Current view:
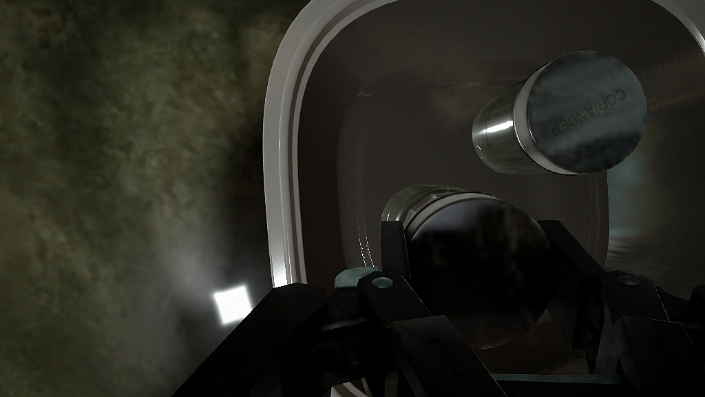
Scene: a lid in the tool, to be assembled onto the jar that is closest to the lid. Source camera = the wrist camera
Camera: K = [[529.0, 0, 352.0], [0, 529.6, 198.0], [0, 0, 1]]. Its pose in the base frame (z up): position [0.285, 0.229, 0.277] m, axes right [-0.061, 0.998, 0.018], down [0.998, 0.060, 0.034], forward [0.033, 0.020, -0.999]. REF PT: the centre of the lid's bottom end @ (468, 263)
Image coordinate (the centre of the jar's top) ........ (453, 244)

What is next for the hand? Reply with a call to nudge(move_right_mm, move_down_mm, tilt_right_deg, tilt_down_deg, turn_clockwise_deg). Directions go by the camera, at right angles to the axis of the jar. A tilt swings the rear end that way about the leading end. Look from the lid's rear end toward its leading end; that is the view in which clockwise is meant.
nudge(1.6, -2.4, 3, -4, 0)
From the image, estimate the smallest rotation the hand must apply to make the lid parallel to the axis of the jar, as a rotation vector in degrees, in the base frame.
[-3, -4, 0]
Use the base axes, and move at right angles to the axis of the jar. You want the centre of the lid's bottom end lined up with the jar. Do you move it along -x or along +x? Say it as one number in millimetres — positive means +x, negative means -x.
-2.5
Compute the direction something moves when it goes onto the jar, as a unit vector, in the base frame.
[0.00, 0.00, -1.00]
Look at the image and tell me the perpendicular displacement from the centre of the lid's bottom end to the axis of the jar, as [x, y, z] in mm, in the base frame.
[-2.5, 1.5, 0.0]
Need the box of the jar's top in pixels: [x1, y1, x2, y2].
[402, 192, 504, 295]
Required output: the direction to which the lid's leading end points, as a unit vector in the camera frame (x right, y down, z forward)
[0.03, -0.10, 0.99]
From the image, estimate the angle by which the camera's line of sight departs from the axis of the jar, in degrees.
14
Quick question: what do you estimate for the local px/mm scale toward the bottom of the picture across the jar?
2.8
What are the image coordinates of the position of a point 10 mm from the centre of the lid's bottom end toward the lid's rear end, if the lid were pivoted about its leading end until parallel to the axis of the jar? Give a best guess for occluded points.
(476, 269)
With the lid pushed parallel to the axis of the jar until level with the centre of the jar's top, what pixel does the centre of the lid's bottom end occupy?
(449, 250)
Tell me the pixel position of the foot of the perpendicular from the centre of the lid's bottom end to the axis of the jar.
(473, 255)
